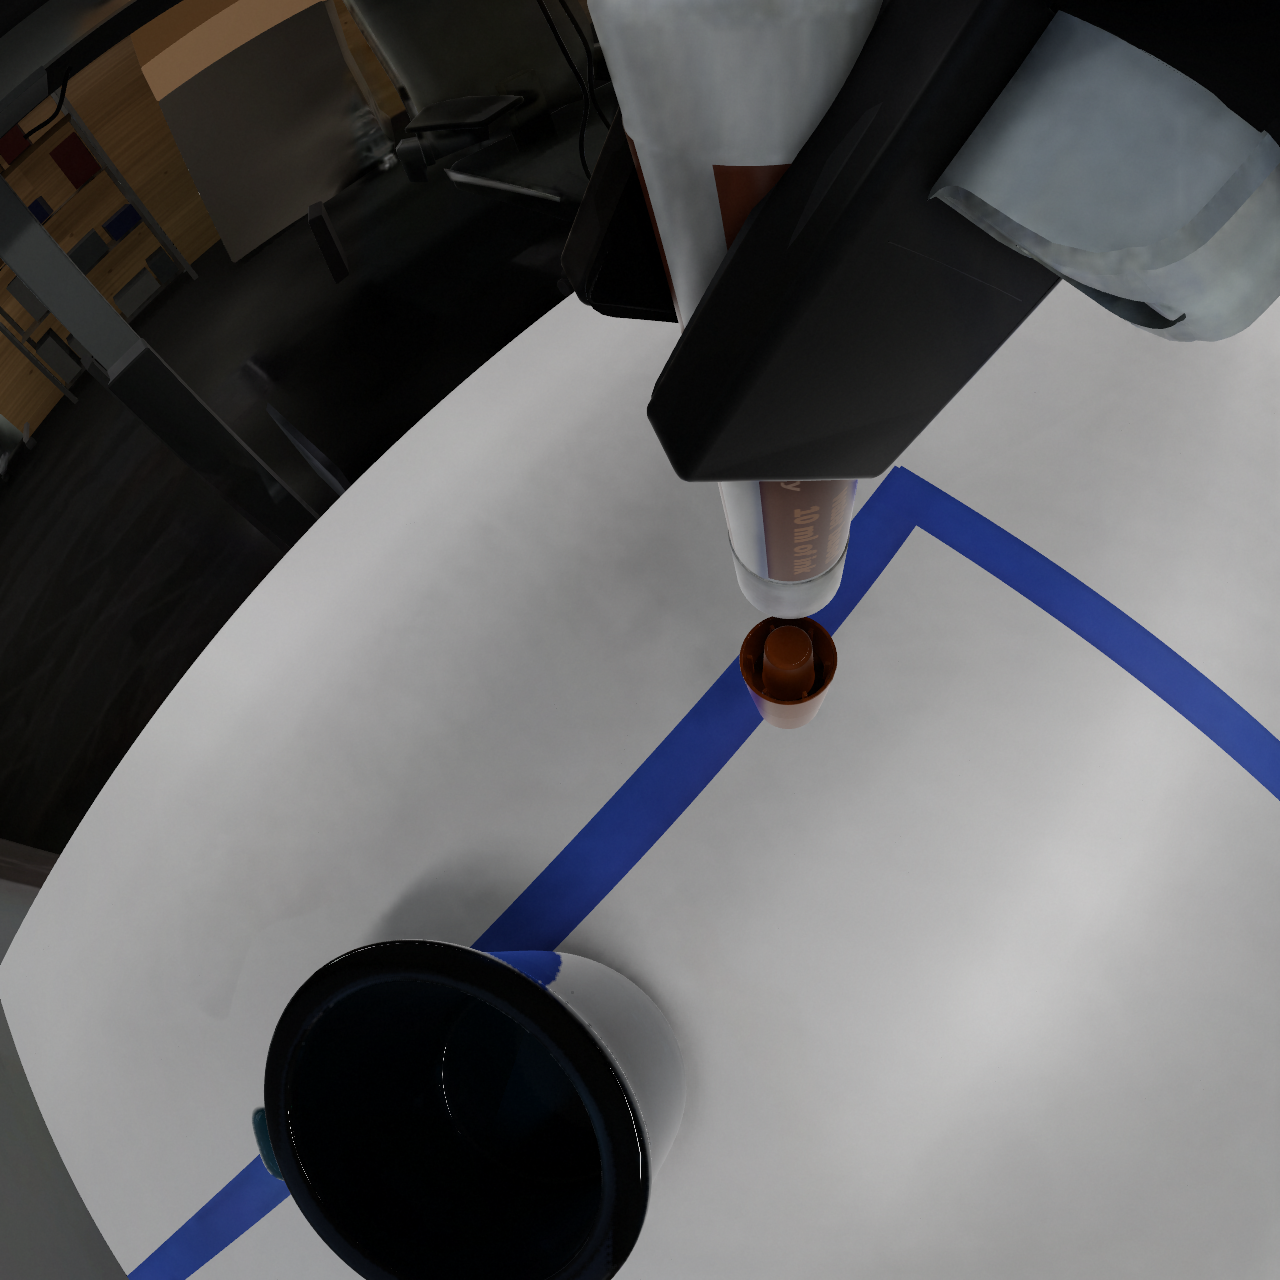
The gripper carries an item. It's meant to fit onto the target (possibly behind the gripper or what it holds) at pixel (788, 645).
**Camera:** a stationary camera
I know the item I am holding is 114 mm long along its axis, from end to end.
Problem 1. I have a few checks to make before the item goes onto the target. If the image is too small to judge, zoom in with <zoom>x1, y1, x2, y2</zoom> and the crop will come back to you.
<zoom>600, 410, 920, 730</zoom>
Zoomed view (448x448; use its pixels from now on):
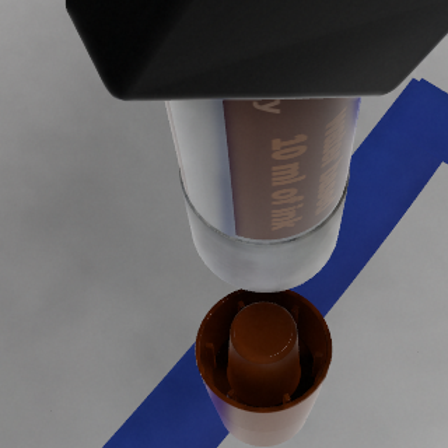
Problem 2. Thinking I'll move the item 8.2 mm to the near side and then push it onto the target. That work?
No. Tilt the item's rear end 9° to the far side, pivoting on its lower end. Then make that move, and slide it straight on.
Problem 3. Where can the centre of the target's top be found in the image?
(263, 329)
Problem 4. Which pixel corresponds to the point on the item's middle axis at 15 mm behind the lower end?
(264, 169)
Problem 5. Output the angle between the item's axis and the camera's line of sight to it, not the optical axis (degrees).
22
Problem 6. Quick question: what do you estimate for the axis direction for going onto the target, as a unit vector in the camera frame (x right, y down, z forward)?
[0.21, 0.41, 0.89]
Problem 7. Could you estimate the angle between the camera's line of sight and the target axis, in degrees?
24
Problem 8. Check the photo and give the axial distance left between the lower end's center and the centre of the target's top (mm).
13.2
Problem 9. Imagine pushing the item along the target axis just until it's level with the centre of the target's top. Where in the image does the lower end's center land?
(265, 273)
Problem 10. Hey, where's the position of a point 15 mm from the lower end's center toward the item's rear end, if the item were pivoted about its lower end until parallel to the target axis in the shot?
(263, 150)
